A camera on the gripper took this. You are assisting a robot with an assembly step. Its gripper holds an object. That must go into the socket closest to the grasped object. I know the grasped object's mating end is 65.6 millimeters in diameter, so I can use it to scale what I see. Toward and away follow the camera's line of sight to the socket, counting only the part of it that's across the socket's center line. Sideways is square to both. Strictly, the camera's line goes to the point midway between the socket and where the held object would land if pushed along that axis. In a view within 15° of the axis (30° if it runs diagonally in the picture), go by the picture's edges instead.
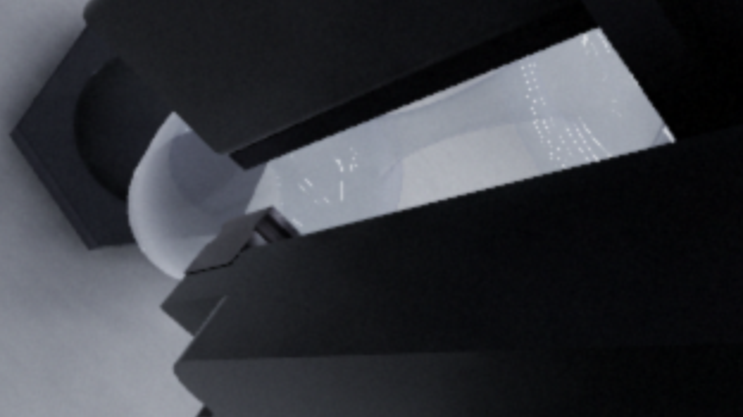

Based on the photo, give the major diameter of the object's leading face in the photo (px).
159

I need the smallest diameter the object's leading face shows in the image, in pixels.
155

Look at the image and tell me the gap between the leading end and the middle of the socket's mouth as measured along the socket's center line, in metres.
0.0044

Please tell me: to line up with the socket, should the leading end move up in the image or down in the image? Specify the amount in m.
0.0347 m up

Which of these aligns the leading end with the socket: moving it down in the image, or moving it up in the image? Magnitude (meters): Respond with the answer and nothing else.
0.0347 m up

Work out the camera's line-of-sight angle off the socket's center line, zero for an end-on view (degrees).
22

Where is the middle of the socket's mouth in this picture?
[167, 125]

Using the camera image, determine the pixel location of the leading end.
[211, 201]

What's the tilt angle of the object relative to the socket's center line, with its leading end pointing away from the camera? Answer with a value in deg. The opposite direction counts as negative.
0

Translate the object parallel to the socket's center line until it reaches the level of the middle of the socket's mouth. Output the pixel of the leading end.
[206, 203]

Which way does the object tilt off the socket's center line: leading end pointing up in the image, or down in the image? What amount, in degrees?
0°

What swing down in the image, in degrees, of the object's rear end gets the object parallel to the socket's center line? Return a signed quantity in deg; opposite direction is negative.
0

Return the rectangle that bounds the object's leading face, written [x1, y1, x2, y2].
[127, 125, 282, 283]
